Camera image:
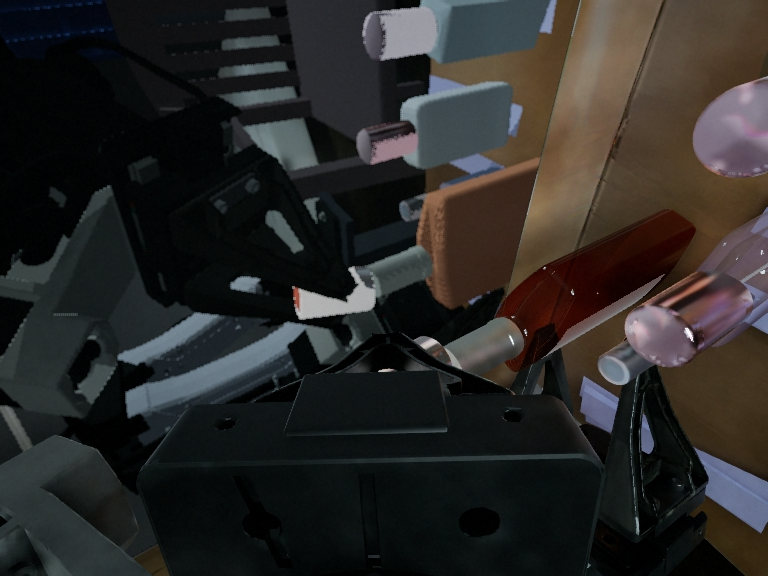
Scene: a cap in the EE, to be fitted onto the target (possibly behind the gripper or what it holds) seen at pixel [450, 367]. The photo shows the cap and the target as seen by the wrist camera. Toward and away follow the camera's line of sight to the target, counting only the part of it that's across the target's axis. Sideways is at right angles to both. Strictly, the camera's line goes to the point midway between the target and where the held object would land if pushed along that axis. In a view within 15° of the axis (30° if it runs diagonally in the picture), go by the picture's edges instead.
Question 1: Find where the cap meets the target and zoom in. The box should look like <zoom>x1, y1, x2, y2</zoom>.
<zoom>380, 280, 490, 390</zoom>
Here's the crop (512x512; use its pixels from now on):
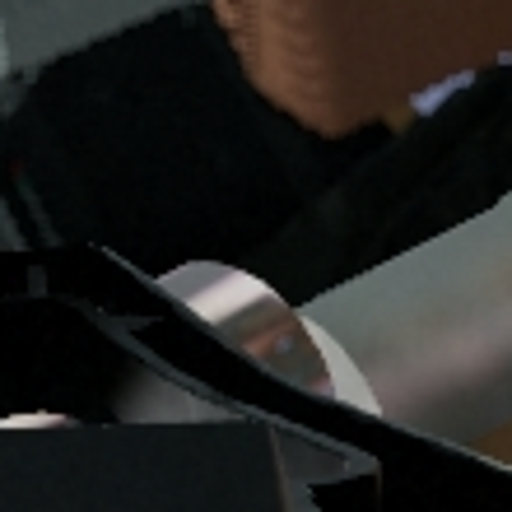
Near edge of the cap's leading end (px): (312, 334)
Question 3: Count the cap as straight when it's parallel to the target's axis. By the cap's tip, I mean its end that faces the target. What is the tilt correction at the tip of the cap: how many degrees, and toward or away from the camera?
14° toward the camera
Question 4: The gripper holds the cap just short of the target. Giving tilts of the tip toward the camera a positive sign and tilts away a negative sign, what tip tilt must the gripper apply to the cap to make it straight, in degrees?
+14°
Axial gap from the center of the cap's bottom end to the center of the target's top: 5.6 mm
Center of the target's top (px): (326, 406)
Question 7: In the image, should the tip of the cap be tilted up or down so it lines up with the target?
down
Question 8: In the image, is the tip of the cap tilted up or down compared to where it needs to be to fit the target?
up
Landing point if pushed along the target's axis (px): (291, 351)
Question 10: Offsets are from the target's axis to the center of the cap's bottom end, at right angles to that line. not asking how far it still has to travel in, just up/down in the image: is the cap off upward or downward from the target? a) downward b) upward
b
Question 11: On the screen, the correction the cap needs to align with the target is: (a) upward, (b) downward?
(b) downward
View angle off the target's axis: 64°
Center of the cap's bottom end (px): (242, 376)
